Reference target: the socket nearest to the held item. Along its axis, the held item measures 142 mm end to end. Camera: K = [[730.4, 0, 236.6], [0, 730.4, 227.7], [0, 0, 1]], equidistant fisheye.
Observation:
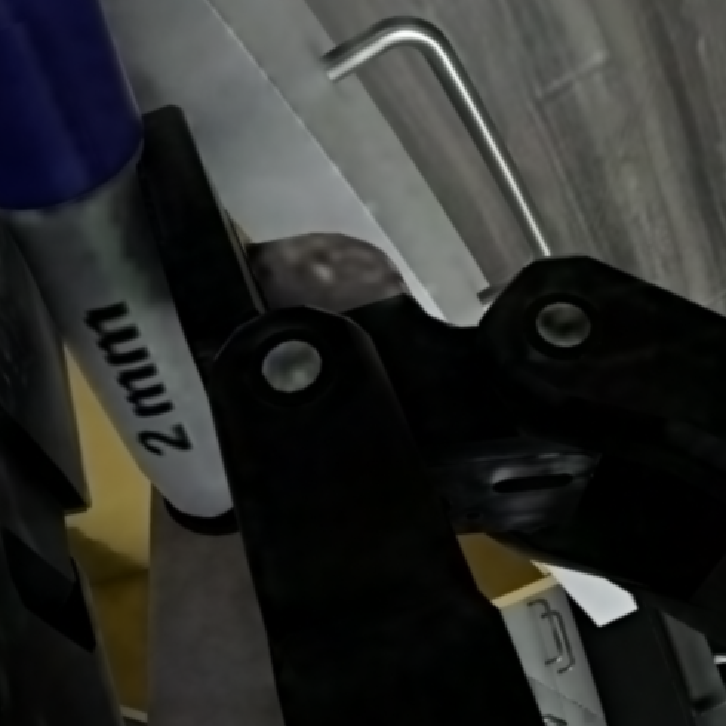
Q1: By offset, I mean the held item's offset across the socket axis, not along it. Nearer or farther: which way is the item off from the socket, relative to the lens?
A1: Nearer
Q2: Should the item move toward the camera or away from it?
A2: away
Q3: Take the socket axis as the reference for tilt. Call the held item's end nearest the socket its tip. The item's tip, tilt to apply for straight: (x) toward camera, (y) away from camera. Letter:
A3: x
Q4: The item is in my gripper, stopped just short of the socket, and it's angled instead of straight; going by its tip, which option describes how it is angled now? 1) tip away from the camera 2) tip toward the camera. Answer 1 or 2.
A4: 1
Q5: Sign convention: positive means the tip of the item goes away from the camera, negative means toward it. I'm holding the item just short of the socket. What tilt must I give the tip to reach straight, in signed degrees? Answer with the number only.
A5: -6
